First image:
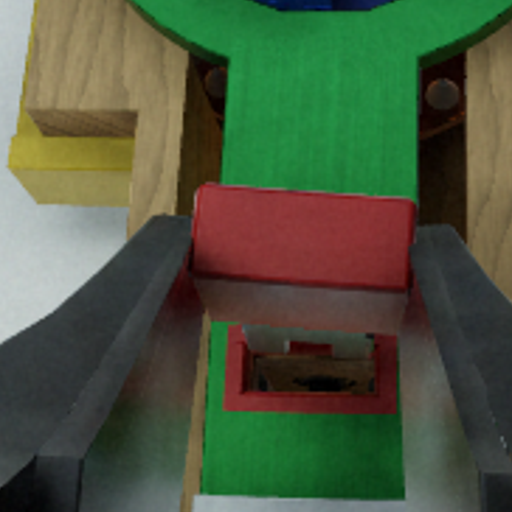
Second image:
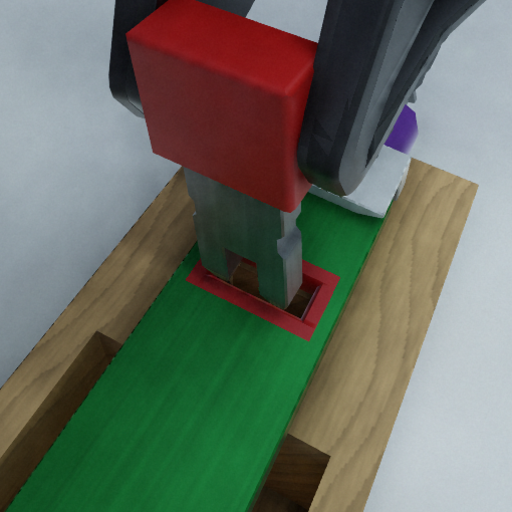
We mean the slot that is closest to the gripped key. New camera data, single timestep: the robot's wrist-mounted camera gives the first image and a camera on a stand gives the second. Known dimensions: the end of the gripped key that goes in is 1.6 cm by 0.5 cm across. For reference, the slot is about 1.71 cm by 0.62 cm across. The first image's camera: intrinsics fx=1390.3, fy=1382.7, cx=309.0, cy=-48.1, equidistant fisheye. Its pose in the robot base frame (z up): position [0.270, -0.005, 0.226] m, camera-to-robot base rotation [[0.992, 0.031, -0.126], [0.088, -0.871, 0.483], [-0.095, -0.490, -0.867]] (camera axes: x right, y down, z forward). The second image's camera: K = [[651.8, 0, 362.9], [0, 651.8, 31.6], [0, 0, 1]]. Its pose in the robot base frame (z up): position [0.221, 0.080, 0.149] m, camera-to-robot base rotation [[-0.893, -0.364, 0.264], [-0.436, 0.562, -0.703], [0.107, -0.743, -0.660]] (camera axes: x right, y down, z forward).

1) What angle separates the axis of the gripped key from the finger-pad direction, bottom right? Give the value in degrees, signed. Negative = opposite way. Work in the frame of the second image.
0

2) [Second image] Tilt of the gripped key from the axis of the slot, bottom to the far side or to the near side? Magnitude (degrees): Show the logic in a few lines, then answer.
Bottom at [253, 286]
50 mm back along its center line: [227, 51]
If it were straight, that would be at [251, 69]
The difference has a component of 19.0 px to the far side
At about 6.19 px/mm, that's 19.0 / 6.19 = 3.1 mm
Its top leans asin(3.1 / 50) = 4° that way, so its bottom points to the near side
Final answer: 4° to the near side

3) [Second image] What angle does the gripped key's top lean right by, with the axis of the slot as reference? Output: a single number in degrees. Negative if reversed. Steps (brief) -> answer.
Bottom at [253, 286]
50 mm back along its center line: [227, 51]
If it were straight, that would be at [251, 69]
The difference has a component of 24.3 px left
At about 8.98 px/mm, that's 24.3 / 8.98 = 2.7 mm
Its top leans asin(2.7 / 50) = 3° that way, so its bottom points right
Final answer: -3

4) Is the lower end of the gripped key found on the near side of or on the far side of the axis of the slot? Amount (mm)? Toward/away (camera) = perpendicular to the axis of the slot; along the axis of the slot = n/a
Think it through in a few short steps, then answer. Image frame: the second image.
The second image: bottom at [253, 286], slot at [264, 278]
The first image: bottom at [311, 343], slot at [310, 369]
Let g be the gap along the axis, d the offset away from the second image's camera, and s the offset to the right in the second image
s ≈ -1.8 mm
In the second image it looks -1.1 mm out along the axis: 0.46 g + 0.89 d + 0.01 s = -1.1
In the first image it looks 3.2 mm out along the axis: 0.23 g - 0.97 d - 0.07 s = 3.2
Solving: g = 2.6 mm, d = -2.6 mm
Final answer: 2.6 mm to the near side

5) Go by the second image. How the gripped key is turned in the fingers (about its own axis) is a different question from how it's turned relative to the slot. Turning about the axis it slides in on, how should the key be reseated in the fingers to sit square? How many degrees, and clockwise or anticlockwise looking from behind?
2 degrees anticlockwise

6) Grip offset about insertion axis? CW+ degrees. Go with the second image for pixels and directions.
+2°

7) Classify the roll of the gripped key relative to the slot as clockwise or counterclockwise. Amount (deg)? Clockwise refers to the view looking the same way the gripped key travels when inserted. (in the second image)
3° clockwise

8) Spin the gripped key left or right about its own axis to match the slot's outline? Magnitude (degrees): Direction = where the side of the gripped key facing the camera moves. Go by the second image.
3° right
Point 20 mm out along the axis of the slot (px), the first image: [294, 335]
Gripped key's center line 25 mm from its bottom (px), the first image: [308, 300]
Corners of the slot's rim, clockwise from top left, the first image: [246, 345], [376, 346], [375, 394], [244, 391]
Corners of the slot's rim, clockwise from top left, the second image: [229, 241], [319, 284], [301, 318], [208, 273]
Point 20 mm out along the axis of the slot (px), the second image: [265, 212]
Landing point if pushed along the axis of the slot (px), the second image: [253, 294]
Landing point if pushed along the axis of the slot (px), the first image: [313, 347]
